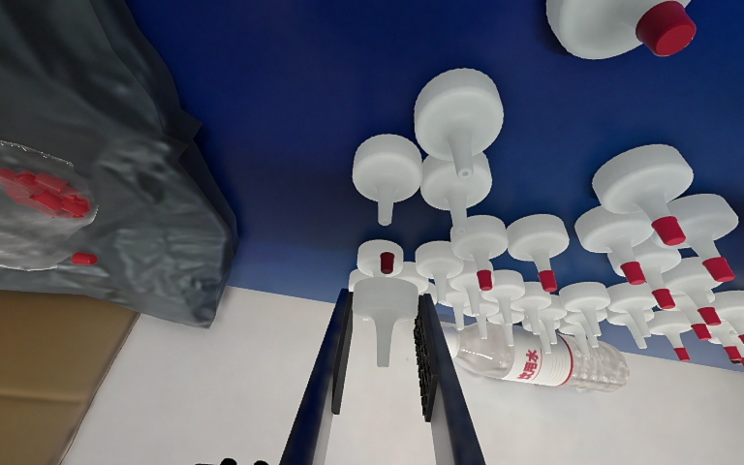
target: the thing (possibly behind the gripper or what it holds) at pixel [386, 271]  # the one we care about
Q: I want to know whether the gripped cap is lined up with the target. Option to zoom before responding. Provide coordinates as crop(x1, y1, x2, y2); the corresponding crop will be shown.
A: crop(330, 250, 450, 370)
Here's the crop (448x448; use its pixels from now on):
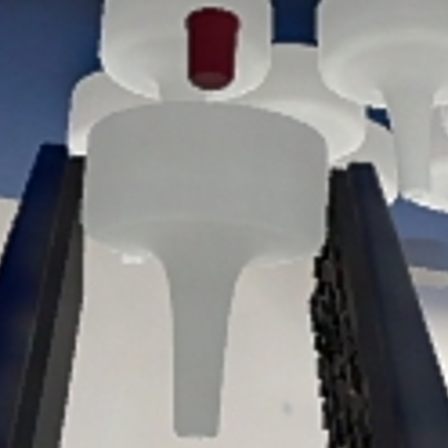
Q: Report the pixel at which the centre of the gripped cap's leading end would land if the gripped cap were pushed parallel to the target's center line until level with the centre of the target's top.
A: (209, 81)
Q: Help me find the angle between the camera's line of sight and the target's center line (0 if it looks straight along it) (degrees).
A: 63°
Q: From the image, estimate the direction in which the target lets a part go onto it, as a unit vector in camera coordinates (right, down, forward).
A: [0.07, -0.82, 0.56]
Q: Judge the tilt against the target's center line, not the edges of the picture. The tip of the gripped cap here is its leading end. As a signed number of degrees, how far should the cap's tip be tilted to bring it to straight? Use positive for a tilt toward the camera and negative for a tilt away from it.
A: -6°
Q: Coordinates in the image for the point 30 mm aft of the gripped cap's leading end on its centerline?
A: (198, 373)
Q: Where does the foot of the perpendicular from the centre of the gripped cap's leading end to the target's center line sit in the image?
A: (207, 143)
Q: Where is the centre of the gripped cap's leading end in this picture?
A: (207, 143)
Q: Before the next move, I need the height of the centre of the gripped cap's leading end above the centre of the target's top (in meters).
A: 0.0096 m
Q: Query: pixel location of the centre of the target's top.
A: (210, 81)
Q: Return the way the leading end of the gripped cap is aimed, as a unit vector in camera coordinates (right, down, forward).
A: [0.06, -0.87, 0.48]
